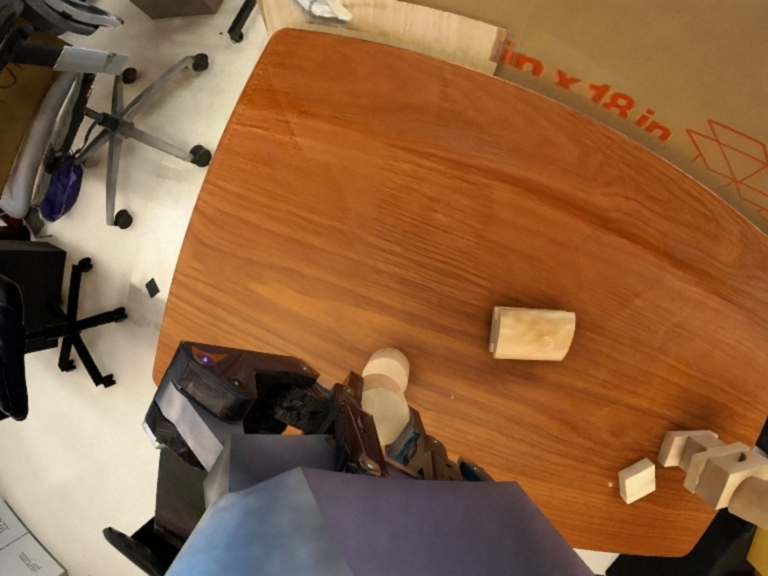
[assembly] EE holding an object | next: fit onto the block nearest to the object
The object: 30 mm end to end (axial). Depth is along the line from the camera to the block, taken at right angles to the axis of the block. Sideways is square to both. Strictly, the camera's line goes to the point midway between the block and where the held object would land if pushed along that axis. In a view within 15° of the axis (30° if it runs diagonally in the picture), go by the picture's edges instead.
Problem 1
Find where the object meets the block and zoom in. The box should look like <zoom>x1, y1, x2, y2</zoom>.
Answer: <zoom>340, 330, 440, 430</zoom>
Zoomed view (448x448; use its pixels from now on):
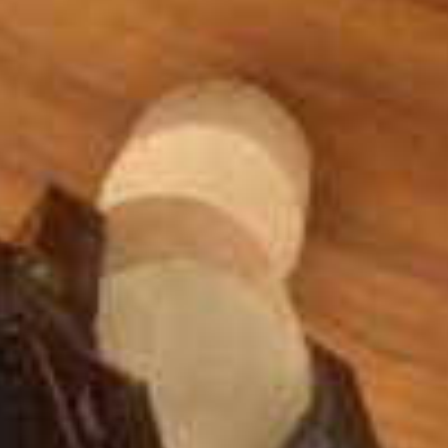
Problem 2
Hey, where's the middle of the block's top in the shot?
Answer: (199, 223)
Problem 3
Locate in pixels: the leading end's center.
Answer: (162, 310)
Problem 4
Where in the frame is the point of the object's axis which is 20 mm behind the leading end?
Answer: (166, 364)
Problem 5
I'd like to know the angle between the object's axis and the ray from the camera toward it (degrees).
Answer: 17
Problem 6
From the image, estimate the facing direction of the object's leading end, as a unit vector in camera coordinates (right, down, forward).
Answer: [-0.04, 0.01, 1.00]
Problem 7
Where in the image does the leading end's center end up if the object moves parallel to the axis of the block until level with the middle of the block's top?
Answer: (196, 223)
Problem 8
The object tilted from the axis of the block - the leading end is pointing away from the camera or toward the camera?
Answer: away
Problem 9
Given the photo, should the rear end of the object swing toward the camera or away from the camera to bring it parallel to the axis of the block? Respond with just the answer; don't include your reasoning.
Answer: away
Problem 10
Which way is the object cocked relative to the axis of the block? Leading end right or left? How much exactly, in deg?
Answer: 7° left
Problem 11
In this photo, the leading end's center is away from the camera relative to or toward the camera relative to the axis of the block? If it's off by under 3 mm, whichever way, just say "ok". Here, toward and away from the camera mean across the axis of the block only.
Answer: ok
